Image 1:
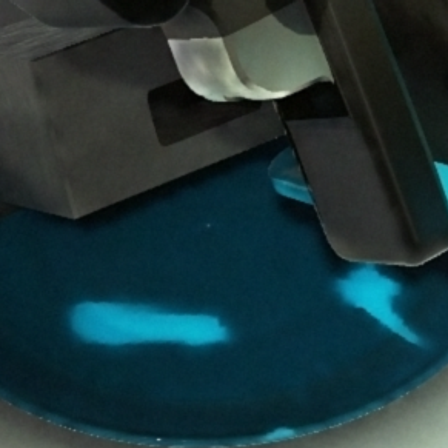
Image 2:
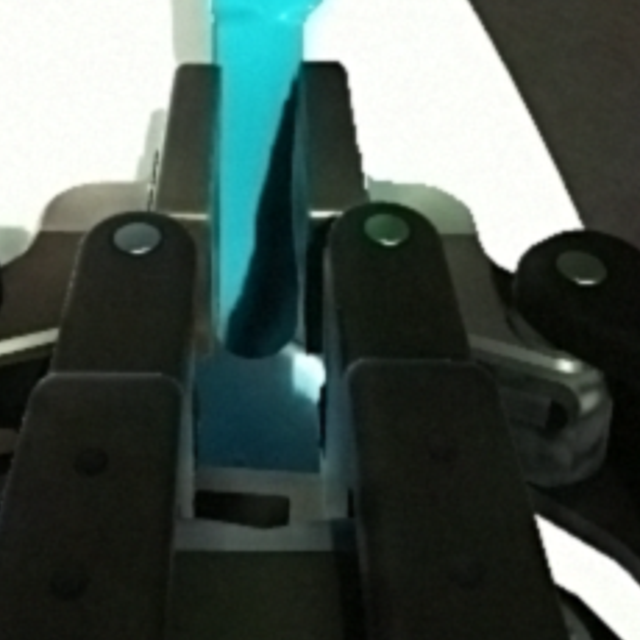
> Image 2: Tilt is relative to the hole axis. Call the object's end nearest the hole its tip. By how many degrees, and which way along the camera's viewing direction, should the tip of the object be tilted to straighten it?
4° away from the camera

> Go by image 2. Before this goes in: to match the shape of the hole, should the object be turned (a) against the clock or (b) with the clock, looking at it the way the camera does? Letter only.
b

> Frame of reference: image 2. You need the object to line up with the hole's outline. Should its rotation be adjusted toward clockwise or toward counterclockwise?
It should be adjusted toward clockwise.

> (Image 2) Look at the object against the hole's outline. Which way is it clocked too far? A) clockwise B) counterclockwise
B

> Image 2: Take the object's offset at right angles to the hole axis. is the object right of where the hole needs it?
yes

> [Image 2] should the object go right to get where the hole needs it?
no

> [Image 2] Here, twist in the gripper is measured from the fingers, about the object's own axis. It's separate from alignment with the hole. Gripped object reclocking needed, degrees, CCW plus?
-6°

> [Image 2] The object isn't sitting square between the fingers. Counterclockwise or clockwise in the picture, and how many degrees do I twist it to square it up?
Clockwise, 6°

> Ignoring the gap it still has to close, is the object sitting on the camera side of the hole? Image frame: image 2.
No

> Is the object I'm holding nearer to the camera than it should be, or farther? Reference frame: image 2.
It's farther than it should be.
